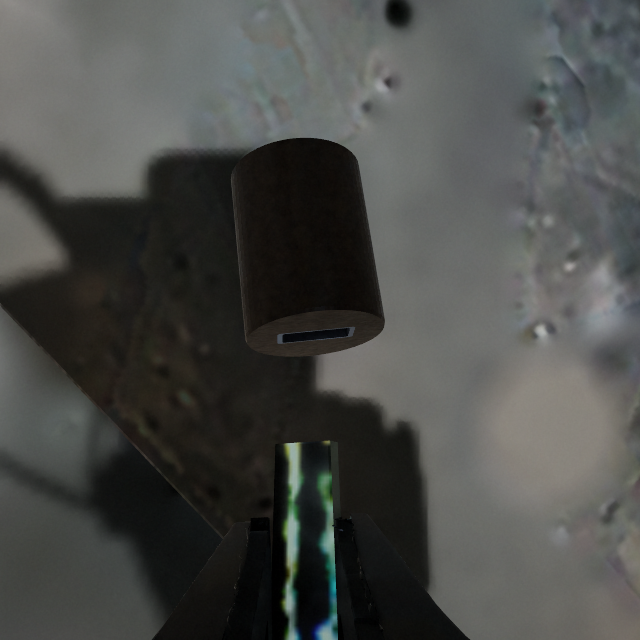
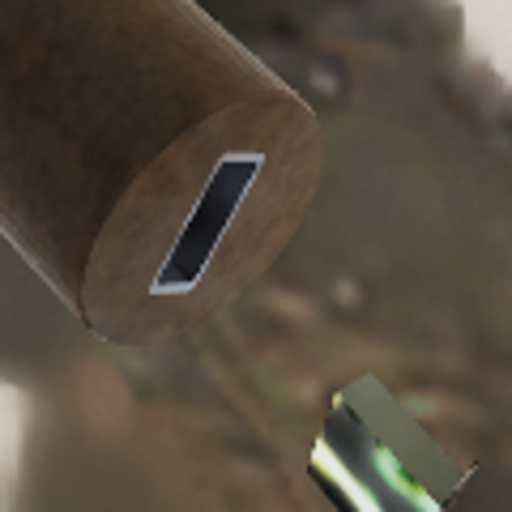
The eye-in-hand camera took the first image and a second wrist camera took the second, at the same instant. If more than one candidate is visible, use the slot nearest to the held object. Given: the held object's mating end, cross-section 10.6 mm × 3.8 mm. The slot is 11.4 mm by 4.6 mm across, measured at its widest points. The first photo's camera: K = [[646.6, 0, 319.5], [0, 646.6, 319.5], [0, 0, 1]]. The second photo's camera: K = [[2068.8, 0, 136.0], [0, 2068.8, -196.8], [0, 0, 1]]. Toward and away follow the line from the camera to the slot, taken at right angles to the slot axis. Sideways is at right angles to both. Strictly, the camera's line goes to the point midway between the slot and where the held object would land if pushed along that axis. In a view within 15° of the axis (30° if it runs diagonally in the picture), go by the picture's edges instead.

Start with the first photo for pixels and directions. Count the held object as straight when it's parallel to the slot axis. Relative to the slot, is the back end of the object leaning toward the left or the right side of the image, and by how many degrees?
Toward the left side, 6 degrees
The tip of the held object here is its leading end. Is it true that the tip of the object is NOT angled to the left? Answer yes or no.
yes
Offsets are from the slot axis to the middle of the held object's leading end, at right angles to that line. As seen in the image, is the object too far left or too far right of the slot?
Too far left
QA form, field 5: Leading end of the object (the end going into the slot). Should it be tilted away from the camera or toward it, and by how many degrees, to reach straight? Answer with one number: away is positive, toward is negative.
3°
